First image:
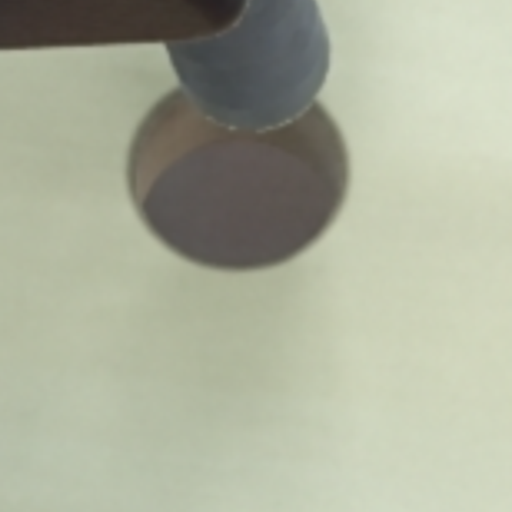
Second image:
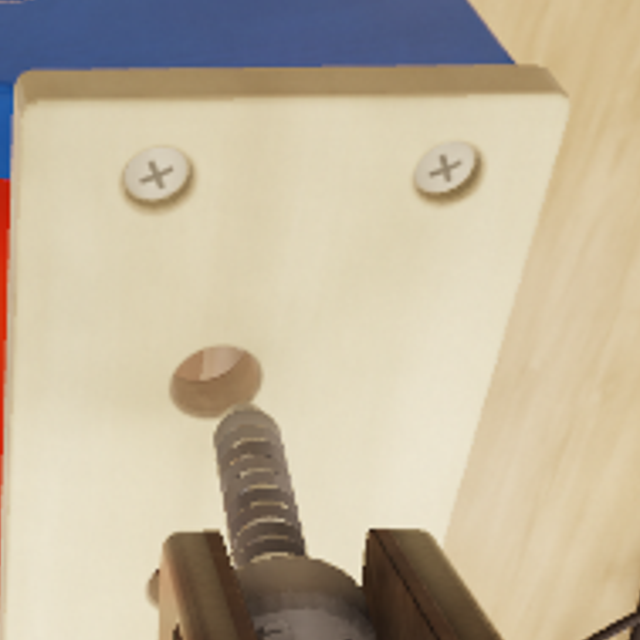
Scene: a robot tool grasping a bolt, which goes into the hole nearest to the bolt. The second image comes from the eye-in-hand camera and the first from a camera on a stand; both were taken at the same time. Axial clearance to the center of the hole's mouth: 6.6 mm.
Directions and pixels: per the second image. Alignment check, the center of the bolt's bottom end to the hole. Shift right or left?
left

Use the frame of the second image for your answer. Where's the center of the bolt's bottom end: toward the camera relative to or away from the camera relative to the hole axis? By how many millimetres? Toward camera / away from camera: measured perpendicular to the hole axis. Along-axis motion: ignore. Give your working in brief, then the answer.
The second image: leading end at (243, 419), hole at (216, 383)
The first image: leading end at (263, 84), hole at (237, 169)
Let g be the gap along the axis, d the offset away from the second image's camera, and s the offset to the right in the second image
s ≈ 1.9 mm
In the second image it looks 5.8 mm out along the axis: 0.66 g + 0.76 d - 0.01 s = 5.8
In the first image it looks 1.5 mm across the axis (right is positive): 0.97 d - 0.23 s = 1.5
Solving: g = 6.5 mm, d = 2.0 mm
=> away, 2.0 mm

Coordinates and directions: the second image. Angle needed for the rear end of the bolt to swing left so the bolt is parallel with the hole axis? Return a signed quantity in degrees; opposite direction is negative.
-5

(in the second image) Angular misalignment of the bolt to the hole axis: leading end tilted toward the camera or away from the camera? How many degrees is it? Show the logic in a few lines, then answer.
Leading end at (243, 419)
30 mm back along its center line: (269, 557)
If it were straight, that would be at (297, 577)
The difference has a component of 25.4 px toward the camera
At about 5.55 px/mm, that's 25.4 / 5.55 = 4.6 mm
Its rear end leans asin(4.6 / 30) = 9° that way, so its leading end points away from the camera
=> away, 9°

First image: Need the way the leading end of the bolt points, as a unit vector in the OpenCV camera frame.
[0.15, 0.33, 0.93]

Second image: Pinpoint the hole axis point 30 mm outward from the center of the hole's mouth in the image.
(266, 534)

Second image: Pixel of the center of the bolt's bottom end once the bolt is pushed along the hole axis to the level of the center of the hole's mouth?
(233, 389)

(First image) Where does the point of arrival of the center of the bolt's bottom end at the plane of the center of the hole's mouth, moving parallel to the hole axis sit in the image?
(263, 134)
